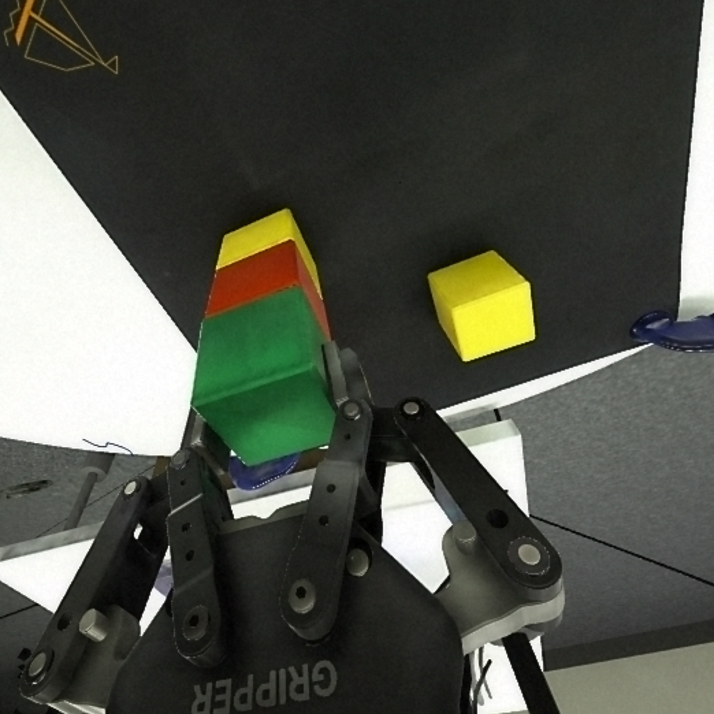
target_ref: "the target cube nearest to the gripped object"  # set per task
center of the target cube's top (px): (270, 337)
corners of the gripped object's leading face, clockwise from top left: (201, 318), (300, 281), (333, 352), (246, 381)
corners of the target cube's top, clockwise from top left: (203, 317), (297, 281), (333, 355), (248, 384)
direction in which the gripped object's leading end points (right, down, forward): [-0.07, -0.61, 0.79]
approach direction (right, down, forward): [-0.04, -0.53, 0.84]
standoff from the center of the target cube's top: 3 mm
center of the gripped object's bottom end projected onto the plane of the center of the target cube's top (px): (270, 332)

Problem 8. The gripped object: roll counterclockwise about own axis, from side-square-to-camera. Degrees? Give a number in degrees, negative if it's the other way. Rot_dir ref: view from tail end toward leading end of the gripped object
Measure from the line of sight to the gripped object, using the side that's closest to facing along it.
+21

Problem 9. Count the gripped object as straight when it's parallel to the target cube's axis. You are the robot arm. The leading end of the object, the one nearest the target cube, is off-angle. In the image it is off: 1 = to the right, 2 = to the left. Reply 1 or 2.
2

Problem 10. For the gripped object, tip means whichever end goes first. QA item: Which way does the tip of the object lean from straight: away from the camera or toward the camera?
The tip leans 6° toward the camera.

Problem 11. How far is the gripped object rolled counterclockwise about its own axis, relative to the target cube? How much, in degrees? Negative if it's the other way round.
-1

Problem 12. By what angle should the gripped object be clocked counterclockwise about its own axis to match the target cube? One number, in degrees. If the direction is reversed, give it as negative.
+1
